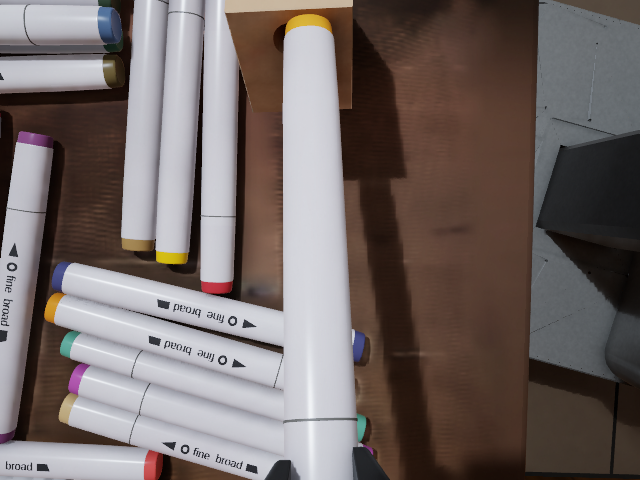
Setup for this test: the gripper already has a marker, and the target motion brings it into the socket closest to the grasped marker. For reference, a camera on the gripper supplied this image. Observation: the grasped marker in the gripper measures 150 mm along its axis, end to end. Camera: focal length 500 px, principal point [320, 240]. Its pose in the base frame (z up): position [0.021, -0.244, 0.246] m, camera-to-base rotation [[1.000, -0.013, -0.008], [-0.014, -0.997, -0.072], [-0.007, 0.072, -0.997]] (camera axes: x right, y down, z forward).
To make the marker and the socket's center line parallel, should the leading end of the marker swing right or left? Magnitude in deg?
Right, 1 degree
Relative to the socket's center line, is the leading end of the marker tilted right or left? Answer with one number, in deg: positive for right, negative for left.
-1
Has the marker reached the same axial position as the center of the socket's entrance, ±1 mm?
Yes
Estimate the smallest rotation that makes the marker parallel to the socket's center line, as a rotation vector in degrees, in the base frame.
[0, -1, -1]
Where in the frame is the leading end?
[308, 28]
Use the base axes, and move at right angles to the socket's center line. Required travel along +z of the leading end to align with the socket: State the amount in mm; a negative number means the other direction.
-4.7
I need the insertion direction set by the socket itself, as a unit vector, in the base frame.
[0.00, 0.89, -0.46]
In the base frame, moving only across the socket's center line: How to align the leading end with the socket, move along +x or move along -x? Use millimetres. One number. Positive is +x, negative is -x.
-3.0
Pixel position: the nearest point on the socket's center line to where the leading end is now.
[299, 41]
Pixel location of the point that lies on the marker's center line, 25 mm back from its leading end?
[310, 94]
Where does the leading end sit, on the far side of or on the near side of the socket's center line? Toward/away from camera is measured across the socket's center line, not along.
Near side
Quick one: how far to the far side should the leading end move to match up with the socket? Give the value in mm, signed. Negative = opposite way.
+5.4
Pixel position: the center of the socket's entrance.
[299, 40]
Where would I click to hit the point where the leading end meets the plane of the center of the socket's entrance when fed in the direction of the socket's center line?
[308, 27]
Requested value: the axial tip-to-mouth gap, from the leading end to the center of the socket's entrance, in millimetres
0.7 mm
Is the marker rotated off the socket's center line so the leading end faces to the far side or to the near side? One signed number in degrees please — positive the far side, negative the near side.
0
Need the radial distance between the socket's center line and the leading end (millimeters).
6.0 mm
